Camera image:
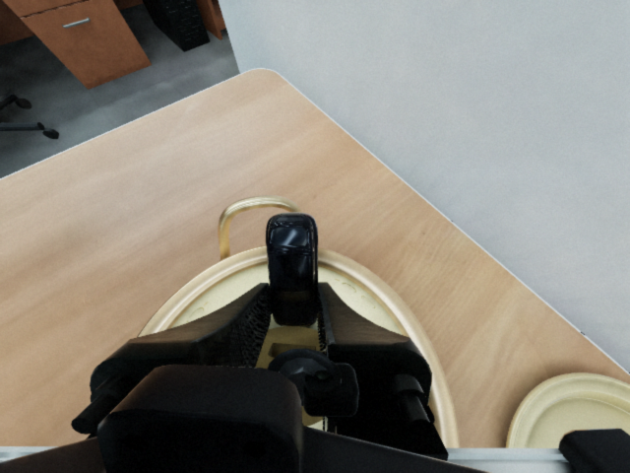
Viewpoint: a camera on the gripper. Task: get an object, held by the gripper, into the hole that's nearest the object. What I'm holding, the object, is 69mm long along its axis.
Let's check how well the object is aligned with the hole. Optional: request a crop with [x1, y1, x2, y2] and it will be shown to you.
[190, 170, 400, 380]
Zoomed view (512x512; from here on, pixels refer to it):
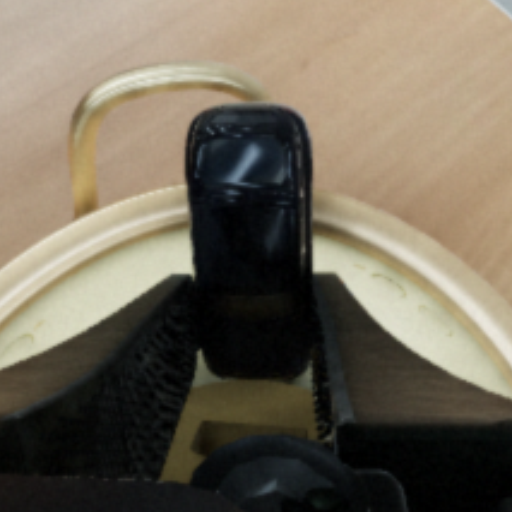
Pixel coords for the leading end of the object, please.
(259, 374)
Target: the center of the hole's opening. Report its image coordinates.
(251, 441)
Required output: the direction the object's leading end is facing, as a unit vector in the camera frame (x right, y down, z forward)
[0.01, 0.97, 0.25]
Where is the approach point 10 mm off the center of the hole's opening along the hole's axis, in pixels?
(254, 403)
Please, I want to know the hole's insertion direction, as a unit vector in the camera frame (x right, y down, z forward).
[-0.08, 1.00, 0.05]
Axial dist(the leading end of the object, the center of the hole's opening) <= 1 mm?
No
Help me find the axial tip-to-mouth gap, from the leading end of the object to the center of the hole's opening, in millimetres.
17.8
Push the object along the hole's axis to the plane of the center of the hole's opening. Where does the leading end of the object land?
(254, 442)
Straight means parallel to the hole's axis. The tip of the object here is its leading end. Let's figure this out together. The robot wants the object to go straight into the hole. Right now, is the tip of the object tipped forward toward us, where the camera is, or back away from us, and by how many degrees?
Back away from us, 11 degrees.
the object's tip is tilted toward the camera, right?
no
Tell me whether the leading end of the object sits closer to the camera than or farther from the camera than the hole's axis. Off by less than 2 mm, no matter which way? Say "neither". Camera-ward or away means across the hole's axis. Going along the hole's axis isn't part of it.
neither
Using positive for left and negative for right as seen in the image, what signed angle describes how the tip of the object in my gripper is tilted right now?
-6°
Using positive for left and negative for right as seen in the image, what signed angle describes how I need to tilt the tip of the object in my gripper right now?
6°
